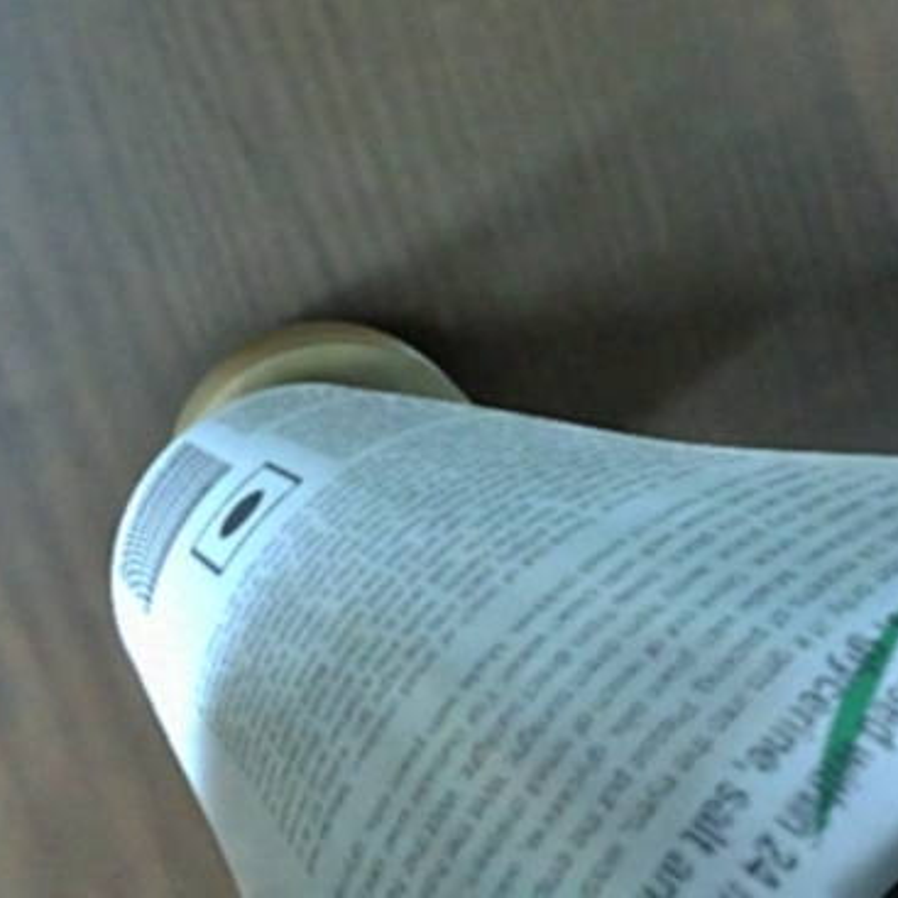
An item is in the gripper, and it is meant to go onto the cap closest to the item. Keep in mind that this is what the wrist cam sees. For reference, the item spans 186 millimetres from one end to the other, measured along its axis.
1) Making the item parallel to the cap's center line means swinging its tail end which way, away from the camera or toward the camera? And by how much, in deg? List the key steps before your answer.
Leading end at (301, 559)
50 mm back along its center line: (423, 629)
If it were straight, that would be at (341, 701)
The difference has a component of 33.1 px toward the camera
At about 8.59 px/mm, that's 33.1 / 8.59 = 3.9 mm
Its tail end leans asin(3.9 / 50) = 4° that way, so its leading end points away from the camera
Answer: Away, 4°
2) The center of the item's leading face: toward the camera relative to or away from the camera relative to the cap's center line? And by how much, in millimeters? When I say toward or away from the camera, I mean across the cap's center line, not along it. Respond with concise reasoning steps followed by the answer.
Leading end at (301, 559), cap at (339, 501)
Gap along the axis ≈ 10.9 mm
Pushed straight on, it lands at (295, 536)
Its miss has a component of 17.9 px away from the camera
Scale that way ≈ 6.54 px/mm
Offset = 17.9 / 6.54 = 2.7 mm
Answer: Away, 2.7 mm
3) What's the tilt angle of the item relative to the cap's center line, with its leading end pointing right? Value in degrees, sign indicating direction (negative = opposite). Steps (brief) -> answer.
Leading end at (301, 559)
50 mm back along its center line: (423, 629)
If it were straight, that would be at (341, 701)
The difference has a component of 100.3 px right
At about 9.72 px/mm, that's 100.3 / 9.72 = 10.3 mm
Its tail end leans asin(10.3 / 50) = 12° that way, so its leading end points left
Answer: -12
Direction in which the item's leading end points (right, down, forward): [-0.53, -0.01, 0.85]
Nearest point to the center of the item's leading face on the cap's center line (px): (348, 522)
